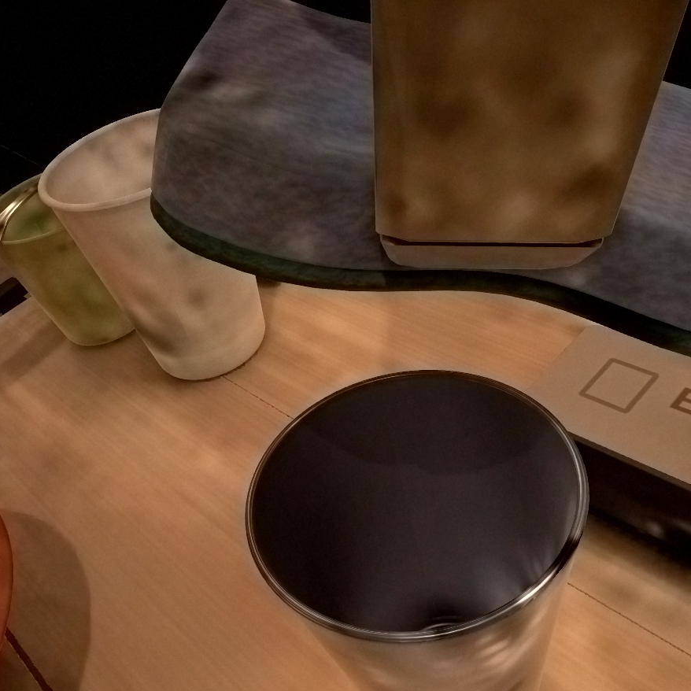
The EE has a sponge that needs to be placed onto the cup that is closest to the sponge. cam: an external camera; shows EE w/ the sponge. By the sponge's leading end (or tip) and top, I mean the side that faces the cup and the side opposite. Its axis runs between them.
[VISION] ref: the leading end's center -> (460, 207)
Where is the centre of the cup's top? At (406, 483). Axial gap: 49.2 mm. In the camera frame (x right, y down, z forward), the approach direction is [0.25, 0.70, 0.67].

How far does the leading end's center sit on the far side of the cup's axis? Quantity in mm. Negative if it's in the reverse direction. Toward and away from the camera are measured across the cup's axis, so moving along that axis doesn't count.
+27.2
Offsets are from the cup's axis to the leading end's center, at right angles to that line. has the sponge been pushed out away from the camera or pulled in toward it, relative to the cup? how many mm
pushed out away from the camera, 27.2 mm
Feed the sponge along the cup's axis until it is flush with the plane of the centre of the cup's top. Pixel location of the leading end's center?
(480, 384)
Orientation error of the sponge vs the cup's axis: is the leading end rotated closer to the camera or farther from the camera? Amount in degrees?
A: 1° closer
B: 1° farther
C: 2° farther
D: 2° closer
C
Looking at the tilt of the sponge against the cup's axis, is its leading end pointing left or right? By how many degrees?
24° left
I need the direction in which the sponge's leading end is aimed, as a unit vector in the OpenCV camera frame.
[-0.15, 0.68, 0.71]
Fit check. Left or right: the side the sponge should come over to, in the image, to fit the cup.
Left
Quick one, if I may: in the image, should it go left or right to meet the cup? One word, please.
left
